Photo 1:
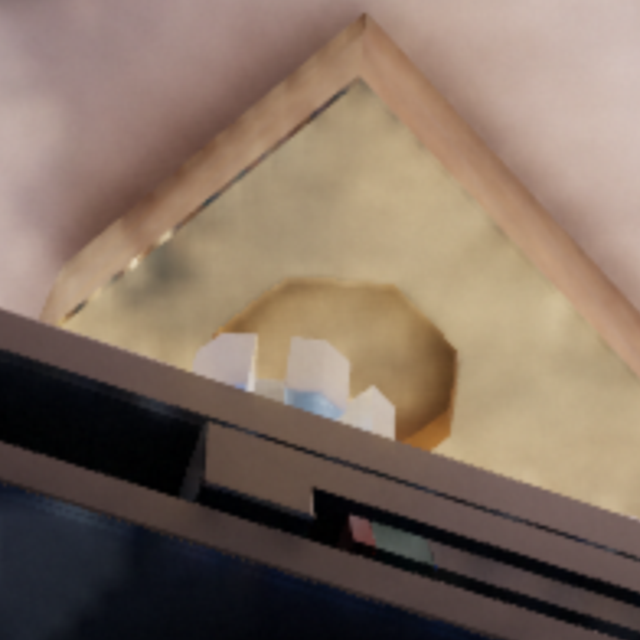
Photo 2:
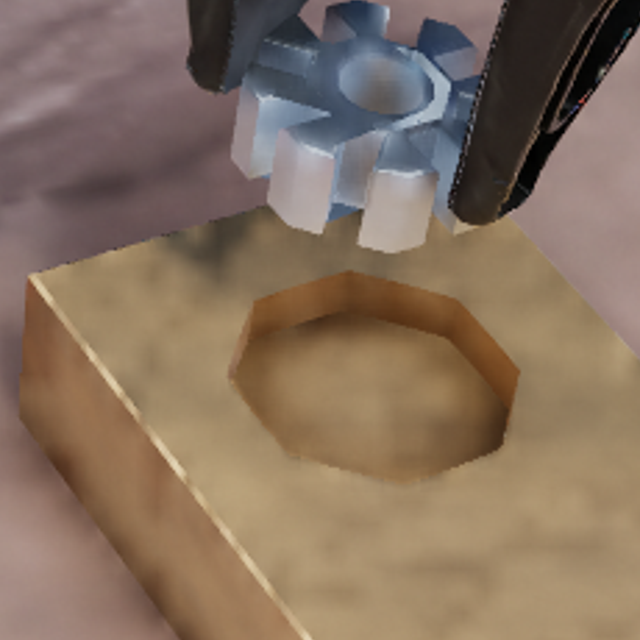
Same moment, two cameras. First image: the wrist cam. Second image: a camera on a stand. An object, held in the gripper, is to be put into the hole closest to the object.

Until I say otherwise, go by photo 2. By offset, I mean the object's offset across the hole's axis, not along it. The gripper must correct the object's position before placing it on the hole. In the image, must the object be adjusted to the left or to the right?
To the right
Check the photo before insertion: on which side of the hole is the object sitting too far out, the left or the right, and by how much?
The left, 6.3 mm
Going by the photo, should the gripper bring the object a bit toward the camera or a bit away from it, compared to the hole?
A bit toward the camera, 8.8 mm.
